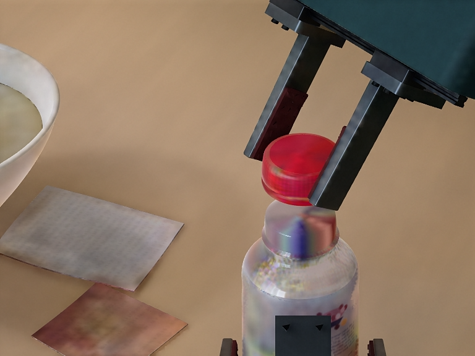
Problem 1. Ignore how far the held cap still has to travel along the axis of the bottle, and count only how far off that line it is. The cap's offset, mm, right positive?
1.1 mm

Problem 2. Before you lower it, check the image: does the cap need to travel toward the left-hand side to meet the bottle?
Yes
